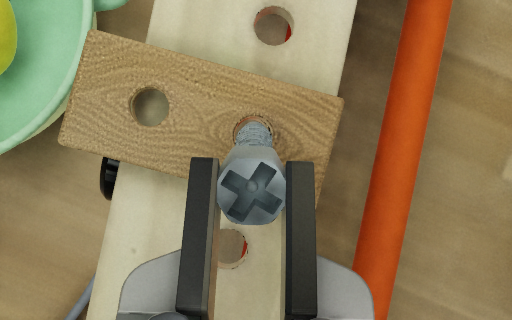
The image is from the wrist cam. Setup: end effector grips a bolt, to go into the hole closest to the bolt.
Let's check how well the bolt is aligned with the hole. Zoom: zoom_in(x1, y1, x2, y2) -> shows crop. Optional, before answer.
zoom_in(210, 80, 330, 200)
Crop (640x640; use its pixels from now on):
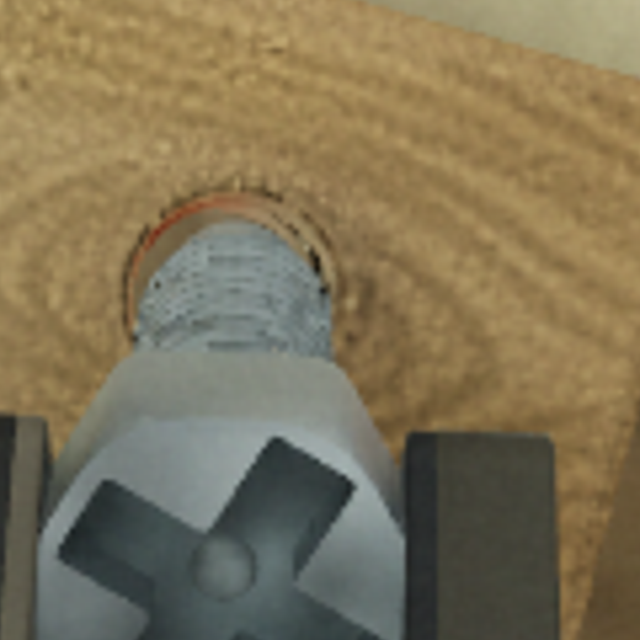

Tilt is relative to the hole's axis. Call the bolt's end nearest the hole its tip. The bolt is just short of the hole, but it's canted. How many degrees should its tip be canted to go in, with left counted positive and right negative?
+2°

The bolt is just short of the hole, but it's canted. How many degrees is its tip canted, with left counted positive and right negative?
-2°

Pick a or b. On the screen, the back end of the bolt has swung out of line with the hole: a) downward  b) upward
a

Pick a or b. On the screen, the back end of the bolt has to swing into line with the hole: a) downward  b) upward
b

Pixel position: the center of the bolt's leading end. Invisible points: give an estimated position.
(236, 286)

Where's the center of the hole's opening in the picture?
(233, 298)

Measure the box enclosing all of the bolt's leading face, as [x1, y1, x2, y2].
[167, 218, 305, 352]

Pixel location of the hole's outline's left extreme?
(126, 298)

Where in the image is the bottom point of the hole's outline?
(233, 404)

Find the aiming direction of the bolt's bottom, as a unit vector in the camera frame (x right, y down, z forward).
[0.01, -0.31, 0.95]

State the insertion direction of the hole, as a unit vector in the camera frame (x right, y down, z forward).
[-0.02, 0.01, 1.00]

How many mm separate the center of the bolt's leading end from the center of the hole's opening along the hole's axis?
Hard to tell from nearly end-on: about 0 to 16 mm. A look from the side would settle it.

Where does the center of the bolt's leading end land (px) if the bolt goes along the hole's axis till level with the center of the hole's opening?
(234, 292)

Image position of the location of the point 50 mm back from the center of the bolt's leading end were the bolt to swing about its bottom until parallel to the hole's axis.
(255, 220)
